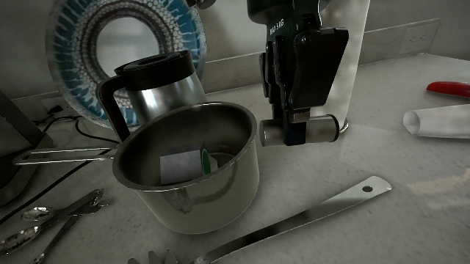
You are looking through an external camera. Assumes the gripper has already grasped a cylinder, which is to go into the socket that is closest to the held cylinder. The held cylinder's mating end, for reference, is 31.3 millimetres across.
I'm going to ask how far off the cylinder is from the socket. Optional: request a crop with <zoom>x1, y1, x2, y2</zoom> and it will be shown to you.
<zoom>160, 40, 370, 250</zoom>
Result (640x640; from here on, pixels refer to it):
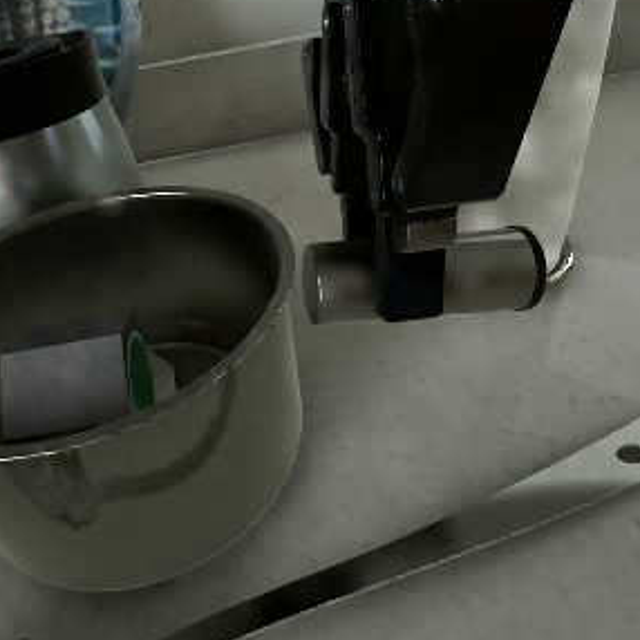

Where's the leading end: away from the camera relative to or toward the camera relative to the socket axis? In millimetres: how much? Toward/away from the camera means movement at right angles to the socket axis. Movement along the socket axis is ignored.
Can't tell exactly from this view: probably between 16 mm toward and 0 mm. A closer look or another angle would help.

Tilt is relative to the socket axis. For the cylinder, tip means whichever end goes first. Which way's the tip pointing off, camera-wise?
Toward the camera.

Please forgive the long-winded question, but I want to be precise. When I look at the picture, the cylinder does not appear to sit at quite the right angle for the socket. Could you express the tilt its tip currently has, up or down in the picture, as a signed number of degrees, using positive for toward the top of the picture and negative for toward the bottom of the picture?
+5°

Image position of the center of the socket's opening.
(142, 381)

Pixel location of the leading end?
(308, 284)

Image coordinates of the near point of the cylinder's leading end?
(316, 280)

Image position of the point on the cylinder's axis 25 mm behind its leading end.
(374, 279)

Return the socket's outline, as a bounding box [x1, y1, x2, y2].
[129, 336, 154, 428]

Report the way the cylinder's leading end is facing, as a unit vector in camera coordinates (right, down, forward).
[-1.00, 0.08, -0.02]

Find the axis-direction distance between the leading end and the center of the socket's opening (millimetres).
70

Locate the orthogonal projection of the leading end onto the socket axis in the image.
(319, 351)

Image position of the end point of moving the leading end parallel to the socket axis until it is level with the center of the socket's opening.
(129, 316)

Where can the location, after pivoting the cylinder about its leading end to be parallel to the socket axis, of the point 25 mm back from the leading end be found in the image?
(374, 273)

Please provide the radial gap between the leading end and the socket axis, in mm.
26
